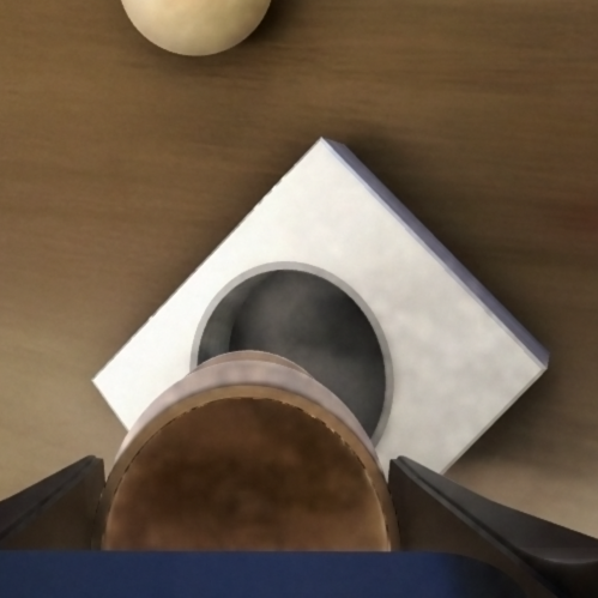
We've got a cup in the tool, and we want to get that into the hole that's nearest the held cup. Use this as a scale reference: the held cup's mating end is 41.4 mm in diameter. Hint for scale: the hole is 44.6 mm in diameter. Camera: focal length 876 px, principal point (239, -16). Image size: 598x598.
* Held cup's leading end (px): (247, 454)
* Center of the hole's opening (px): (287, 372)
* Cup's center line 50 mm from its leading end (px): (246, 536)
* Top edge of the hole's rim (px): (286, 268)
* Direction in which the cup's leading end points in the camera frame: [0.01, 0.26, 0.97]
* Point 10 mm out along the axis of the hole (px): (274, 380)
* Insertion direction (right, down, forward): [0.34, 0.24, 0.91]
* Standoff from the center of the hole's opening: 11.3 mm
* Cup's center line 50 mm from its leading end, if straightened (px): (143, 530)
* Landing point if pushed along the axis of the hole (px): (264, 442)
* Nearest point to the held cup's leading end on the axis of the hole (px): (272, 381)
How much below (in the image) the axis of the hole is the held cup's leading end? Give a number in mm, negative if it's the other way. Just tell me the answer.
14.6
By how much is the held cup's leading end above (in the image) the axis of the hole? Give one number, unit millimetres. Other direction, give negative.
-14.6
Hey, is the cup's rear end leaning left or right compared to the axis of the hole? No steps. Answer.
Right
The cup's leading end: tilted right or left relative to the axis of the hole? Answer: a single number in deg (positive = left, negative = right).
19.2
